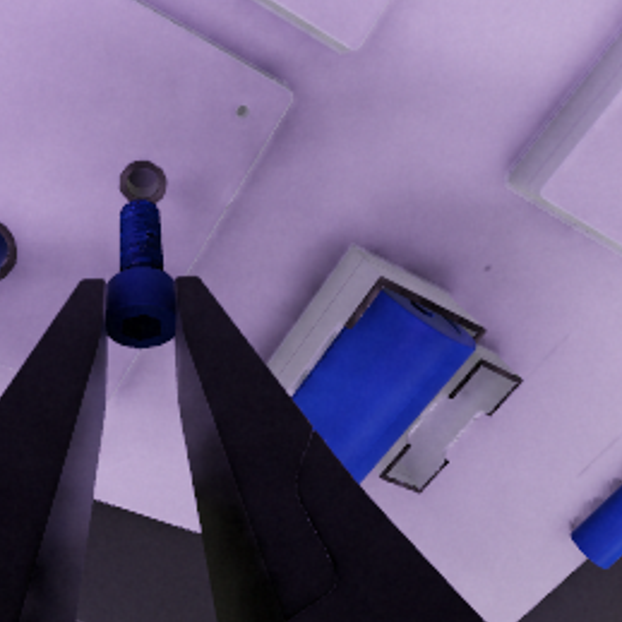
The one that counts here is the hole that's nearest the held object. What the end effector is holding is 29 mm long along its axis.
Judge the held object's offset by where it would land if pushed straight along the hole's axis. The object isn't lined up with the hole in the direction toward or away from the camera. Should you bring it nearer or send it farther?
Farther
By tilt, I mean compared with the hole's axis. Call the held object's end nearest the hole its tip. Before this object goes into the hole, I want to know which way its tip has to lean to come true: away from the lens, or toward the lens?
Away from the lens
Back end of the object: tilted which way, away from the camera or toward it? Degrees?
Away from the camera, 21°
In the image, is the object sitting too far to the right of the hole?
No
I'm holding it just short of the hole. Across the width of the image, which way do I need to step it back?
To the right.
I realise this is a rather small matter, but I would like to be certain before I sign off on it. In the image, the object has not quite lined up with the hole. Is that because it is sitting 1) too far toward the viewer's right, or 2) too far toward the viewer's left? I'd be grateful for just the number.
2
